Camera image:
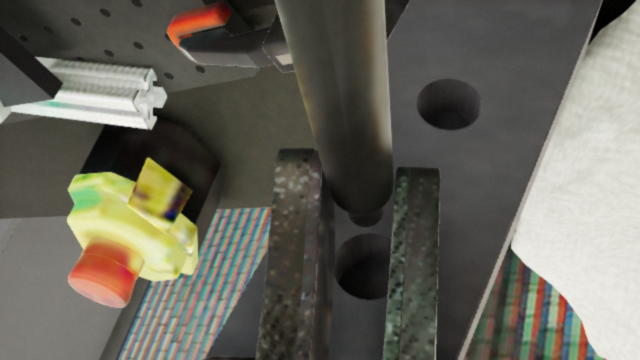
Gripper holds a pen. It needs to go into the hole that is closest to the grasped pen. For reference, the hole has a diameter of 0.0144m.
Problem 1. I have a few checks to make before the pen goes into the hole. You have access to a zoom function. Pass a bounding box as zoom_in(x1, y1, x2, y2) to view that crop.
zoom_in(220, 10, 530, 320)
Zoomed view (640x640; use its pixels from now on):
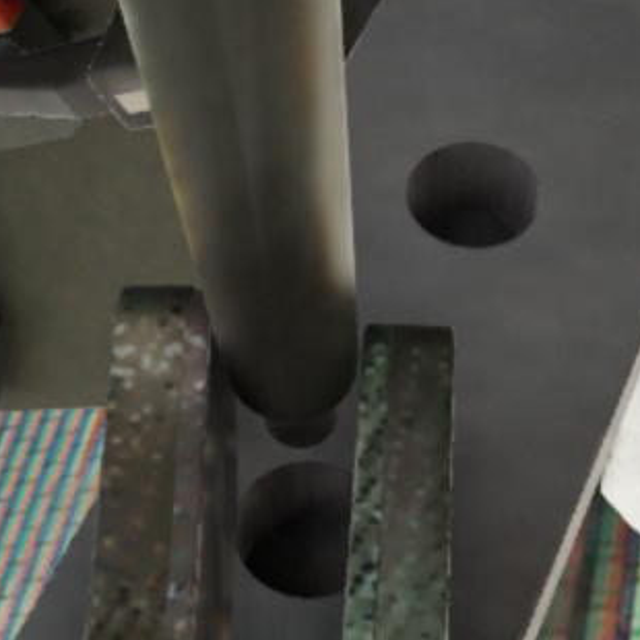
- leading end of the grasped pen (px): (300, 413)
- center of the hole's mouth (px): (308, 527)
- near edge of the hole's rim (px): (313, 599)
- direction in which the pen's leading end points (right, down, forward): [0.11, 0.36, 0.93]
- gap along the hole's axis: 22 mm
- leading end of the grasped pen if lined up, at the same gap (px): (301, 412)
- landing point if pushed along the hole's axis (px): (308, 529)
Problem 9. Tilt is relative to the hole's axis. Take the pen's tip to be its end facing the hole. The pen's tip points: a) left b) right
b
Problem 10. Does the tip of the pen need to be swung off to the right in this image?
No.
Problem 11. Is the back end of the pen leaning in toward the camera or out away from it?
toward
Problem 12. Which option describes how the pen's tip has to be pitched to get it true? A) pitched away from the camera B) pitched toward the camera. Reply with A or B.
B
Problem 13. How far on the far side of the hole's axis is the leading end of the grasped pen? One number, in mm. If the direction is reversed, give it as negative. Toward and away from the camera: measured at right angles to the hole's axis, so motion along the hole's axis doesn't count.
0
